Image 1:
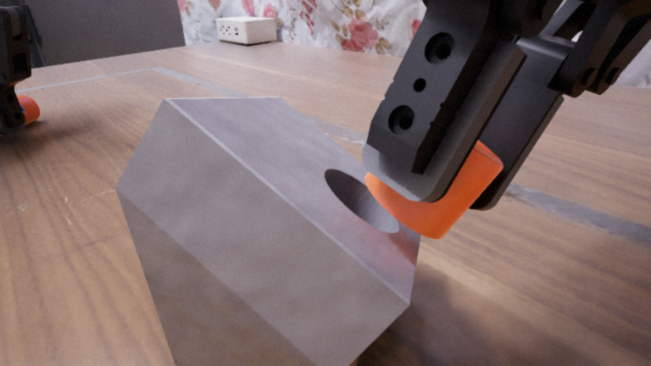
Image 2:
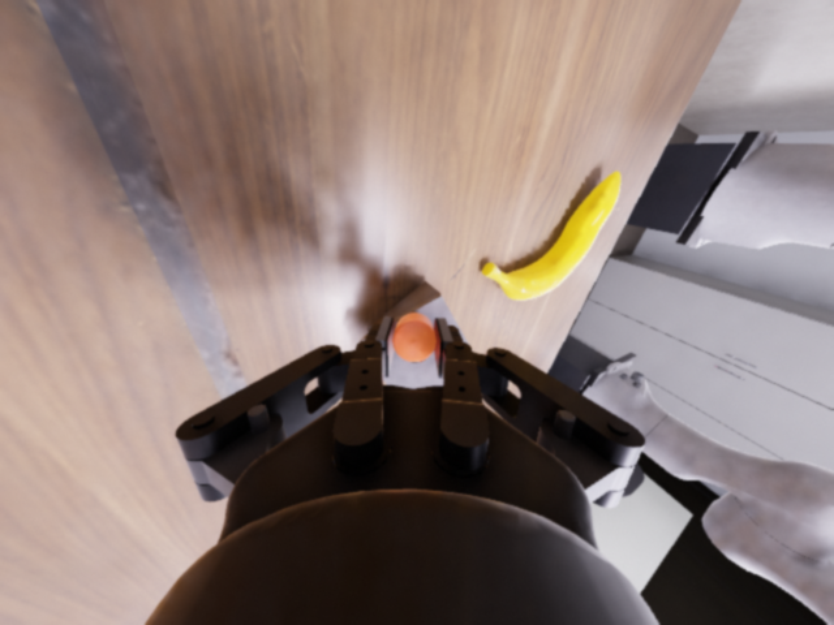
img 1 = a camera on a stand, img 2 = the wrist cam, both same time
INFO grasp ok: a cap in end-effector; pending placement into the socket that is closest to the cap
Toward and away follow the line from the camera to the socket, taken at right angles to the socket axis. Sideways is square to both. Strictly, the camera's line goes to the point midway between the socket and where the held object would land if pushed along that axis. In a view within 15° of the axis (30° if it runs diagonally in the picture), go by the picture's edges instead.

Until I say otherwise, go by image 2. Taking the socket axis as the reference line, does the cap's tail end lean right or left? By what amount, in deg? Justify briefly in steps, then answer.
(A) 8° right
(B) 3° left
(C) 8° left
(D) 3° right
Leading end at (414, 331)
20 mm back along its center line: (414, 339)
If it were straight, that would be at (412, 339)
The difference has a component of 1.9 px right
At about 1.62 px/mm, that's 1.9 / 1.62 = 1.2 mm
Its tail end leans asin(1.2 / 20) = 3° that way, so its leading end points left
Answer: D

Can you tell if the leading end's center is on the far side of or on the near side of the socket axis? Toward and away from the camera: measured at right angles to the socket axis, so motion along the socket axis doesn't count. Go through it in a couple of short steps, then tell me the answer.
Image 2: leading end at (414, 331), socket at (414, 344)
Image 1: leading end at (404, 204), socket at (362, 199)
Let g be the gap along the axis, d the offset away from image 2's camera, and s the offset to the right in image 2
s ≈ -2.2 mm
In image 2 it looks -8.6 mm out along the axis: 0.29 g + 0.96 d + 0.02 s = -8.6
In image 1 it looks 6.4 mm out along the axis: 0.95 g + 0.21 d - 0.22 s = 6.4
Solving: g = 8.8 mm, d = -11.6 mm
Answer: Near side
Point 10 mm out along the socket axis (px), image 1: (382, 174)
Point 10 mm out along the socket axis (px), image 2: (413, 348)
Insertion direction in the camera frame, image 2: [0.06, -0.15, 0.99]
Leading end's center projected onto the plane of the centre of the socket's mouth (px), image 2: (415, 329)
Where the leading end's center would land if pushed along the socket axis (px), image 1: (384, 226)

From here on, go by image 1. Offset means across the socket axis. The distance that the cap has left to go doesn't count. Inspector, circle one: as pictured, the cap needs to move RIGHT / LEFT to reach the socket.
Left

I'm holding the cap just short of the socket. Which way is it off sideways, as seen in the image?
Right.
